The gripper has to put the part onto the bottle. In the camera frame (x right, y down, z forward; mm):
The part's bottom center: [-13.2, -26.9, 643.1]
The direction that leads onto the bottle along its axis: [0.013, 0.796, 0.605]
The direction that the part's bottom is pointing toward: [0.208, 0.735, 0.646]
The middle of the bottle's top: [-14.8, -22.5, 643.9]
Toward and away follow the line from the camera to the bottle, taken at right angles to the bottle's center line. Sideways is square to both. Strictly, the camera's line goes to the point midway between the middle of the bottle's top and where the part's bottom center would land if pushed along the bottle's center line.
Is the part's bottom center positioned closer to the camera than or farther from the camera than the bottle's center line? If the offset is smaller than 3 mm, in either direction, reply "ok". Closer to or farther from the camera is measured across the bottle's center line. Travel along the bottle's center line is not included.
ok

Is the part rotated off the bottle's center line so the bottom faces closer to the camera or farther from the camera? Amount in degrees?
farther, 3.7°

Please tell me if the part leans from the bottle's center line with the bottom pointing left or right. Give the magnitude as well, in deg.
right, 11.4°

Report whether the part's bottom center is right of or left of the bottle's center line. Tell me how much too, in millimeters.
right, 1.7 mm
